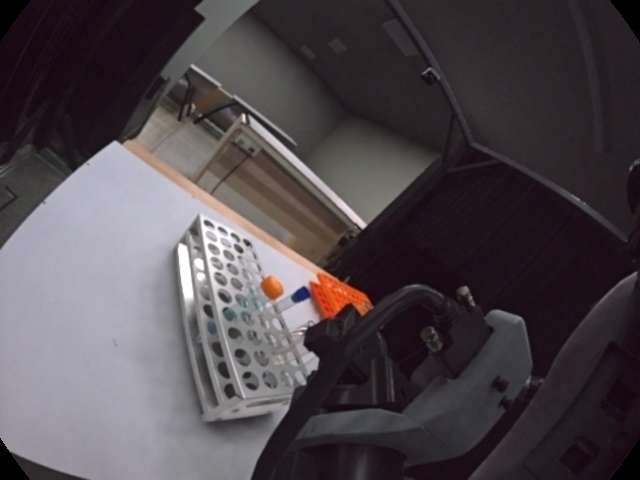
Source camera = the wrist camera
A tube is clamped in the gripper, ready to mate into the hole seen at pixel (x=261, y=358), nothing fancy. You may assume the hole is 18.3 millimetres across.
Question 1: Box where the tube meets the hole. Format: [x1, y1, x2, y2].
[230, 300, 330, 400]
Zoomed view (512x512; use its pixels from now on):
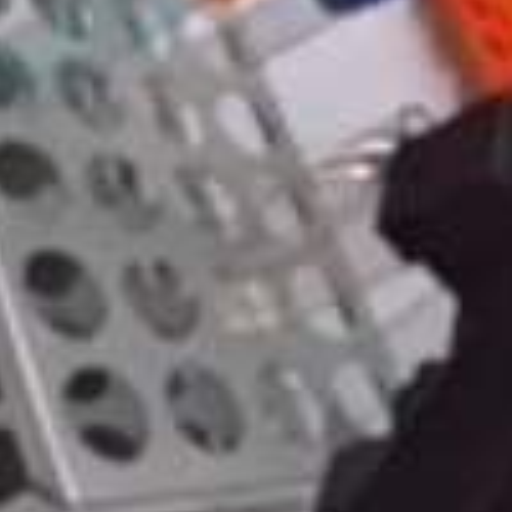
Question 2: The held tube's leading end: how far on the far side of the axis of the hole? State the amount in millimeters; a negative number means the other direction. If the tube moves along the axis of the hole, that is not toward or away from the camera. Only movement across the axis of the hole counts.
-8.0
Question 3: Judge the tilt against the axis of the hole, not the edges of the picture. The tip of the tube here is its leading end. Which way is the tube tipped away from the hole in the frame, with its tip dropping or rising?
rising
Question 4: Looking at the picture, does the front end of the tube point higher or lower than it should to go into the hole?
higher
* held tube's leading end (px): [225, 309]
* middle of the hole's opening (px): [162, 298]
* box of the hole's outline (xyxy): [123, 256, 201, 341]
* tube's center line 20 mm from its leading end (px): [311, 268]
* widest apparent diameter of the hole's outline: 97 px
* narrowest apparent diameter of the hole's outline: 61 px
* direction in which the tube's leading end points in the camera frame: [-0.80, 0.55, 0.23]
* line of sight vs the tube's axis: 54°
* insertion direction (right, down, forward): [-0.72, 0.65, 0.23]
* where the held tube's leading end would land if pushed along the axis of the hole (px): [165, 349]
